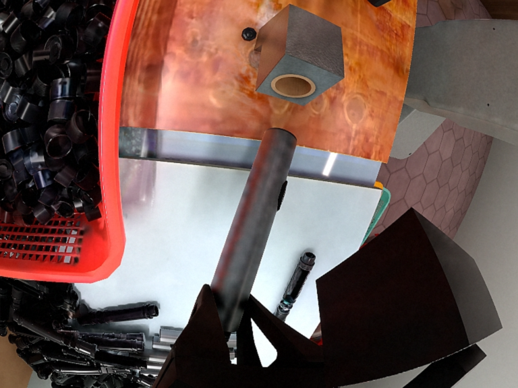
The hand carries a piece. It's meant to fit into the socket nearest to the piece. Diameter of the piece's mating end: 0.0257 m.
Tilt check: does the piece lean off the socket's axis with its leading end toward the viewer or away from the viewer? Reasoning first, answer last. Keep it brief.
If it were straight, the piece would be seen about 71° from end-on
It's seen about 59° from end-on
Its rear end leans 71 - 59 = 12° toward the viewer, so its leading end points away from the viewer
Answer: Away

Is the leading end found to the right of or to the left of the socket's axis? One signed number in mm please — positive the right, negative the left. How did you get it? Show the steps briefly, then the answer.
Leading end at (280, 137), socket at (293, 86)
Gap along the axis ≈ 36.5 mm
Pushed straight in, it lands at (284, 96)
Its miss has a component of 7.4 px to the left
Scale that way ≈ 1.29 px/mm
Offset = 7.4 / 1.29 = 5.7 mm
Answer: -5.7

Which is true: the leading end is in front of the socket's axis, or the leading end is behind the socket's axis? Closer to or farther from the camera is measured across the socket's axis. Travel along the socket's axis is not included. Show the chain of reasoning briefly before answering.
Leading end at (280, 137), socket at (293, 86)
Gap along the axis ≈ 36.5 mm
Pushed straight in, it lands at (284, 96)
Its miss has a component of 10.1 px away from the viewer
Scale that way ≈ 0.64 px/mm
Offset = 10.1 / 0.64 = 15.8 mm
Answer: Behind

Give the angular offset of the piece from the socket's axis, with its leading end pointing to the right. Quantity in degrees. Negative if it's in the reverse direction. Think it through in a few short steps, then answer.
Leading end at (280, 137)
50 mm back along its center line: (260, 198)
If it were straight, that would be at (273, 203)
The difference has a component of 12.7 px to the left
At about 1.42 px/mm, that's 12.7 / 1.42 = 8.9 mm
Its rear end leans asin(8.9 / 50) = 10° that way, so its leading end points to the right
Answer: 10

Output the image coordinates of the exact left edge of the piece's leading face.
(264, 133)

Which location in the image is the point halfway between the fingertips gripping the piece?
(223, 294)

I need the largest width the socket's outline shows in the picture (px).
36

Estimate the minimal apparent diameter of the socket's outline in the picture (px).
19

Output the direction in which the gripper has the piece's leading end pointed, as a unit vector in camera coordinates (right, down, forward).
[0.31, -0.91, 0.28]
